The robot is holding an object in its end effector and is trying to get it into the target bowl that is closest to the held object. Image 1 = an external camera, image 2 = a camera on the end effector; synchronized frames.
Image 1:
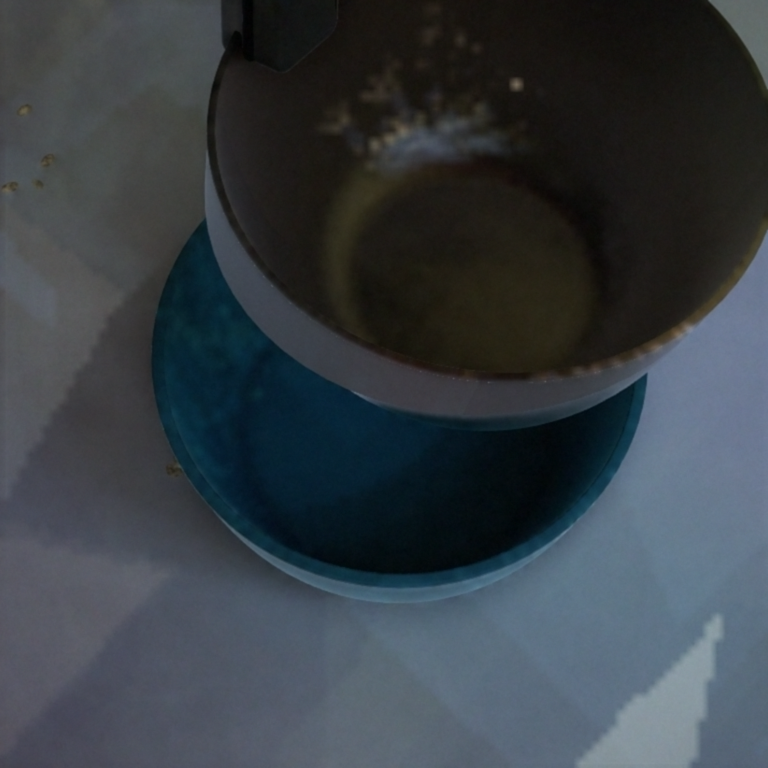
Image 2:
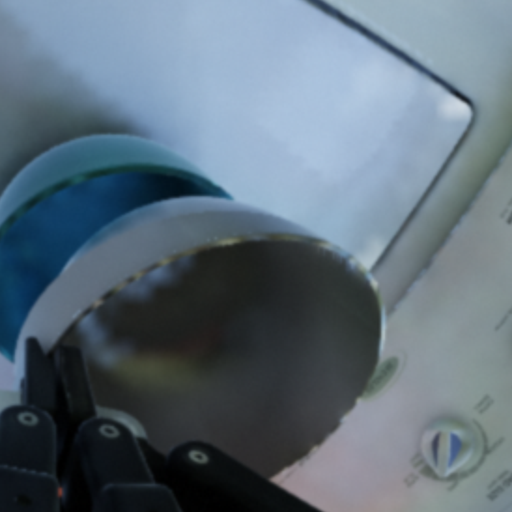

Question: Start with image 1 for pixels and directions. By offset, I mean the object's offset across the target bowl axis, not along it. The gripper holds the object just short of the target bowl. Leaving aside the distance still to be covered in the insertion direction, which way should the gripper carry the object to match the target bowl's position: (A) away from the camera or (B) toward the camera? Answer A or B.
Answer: B
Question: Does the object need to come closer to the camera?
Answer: Yes.
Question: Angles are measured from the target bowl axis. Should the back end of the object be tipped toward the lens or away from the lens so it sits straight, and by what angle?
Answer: Toward the lens, 5.5°
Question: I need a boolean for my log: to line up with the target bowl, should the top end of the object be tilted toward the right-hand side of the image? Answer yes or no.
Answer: no
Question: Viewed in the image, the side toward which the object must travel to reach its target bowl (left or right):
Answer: Left
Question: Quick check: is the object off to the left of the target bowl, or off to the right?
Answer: It's off to the right.
